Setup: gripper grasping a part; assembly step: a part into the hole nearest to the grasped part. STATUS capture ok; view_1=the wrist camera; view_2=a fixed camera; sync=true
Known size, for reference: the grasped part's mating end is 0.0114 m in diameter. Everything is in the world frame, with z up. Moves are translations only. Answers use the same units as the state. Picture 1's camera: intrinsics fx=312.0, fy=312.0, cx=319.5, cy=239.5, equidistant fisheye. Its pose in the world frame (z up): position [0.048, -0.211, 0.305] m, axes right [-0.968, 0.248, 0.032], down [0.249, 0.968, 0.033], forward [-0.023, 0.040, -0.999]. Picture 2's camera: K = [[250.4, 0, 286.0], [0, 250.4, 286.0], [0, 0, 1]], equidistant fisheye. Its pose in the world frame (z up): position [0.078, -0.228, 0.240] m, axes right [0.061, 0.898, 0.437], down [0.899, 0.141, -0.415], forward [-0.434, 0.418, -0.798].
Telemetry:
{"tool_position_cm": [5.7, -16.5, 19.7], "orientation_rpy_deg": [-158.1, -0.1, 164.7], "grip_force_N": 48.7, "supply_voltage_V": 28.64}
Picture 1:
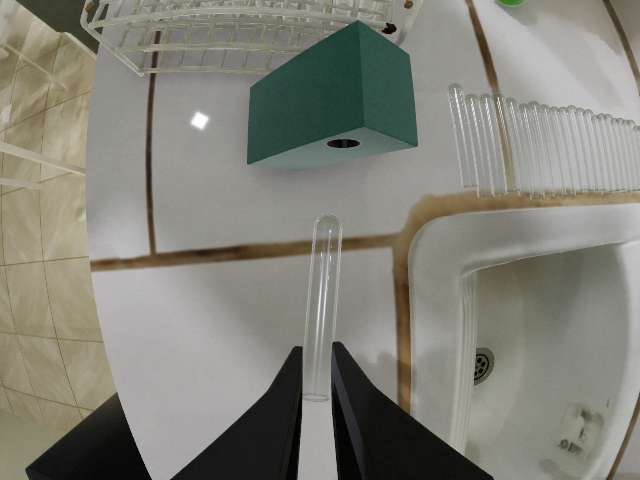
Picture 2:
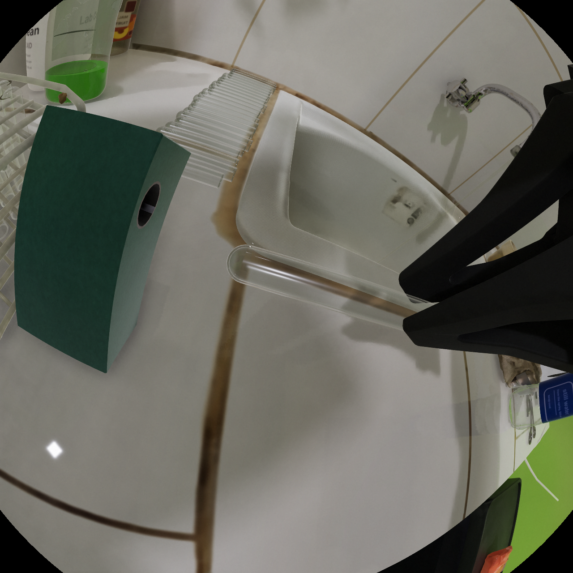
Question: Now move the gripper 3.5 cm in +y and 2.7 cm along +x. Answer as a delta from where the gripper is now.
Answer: [2.7, 3.5, 0.0]
